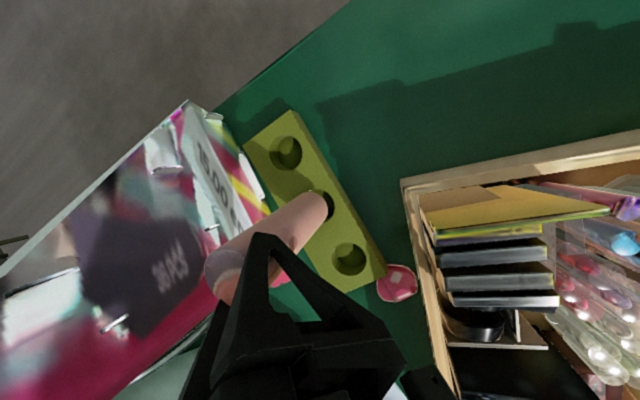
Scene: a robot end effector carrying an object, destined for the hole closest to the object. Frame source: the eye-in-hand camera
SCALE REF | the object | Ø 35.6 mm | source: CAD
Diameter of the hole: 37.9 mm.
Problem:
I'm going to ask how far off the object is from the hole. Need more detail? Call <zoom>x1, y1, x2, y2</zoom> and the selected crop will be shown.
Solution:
<zoom>260, 160, 360, 260</zoom>
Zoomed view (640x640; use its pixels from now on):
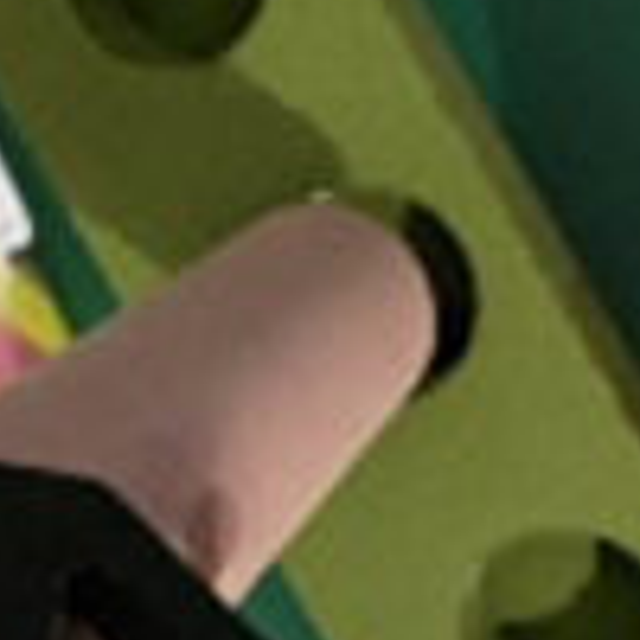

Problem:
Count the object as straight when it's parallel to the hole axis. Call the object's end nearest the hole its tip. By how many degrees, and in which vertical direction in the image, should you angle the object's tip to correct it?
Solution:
4° down

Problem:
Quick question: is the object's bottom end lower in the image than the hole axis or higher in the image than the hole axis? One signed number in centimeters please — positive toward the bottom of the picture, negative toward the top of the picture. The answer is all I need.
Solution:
-0.15
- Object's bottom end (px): [326, 312]
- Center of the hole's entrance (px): [366, 298]
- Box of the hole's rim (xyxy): [259, 186, 476, 407]
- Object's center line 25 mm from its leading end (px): [269, 363]
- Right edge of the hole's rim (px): [478, 305]
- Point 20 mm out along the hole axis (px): [331, 325]
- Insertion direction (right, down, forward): [0.26, -0.18, 0.95]

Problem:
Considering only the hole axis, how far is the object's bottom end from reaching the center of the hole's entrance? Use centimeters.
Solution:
Unclear from this far: probably 0.20 to 2.90 cm. A closer look would help.
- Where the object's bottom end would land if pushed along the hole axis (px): [358, 289]
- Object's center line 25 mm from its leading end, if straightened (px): [274, 351]
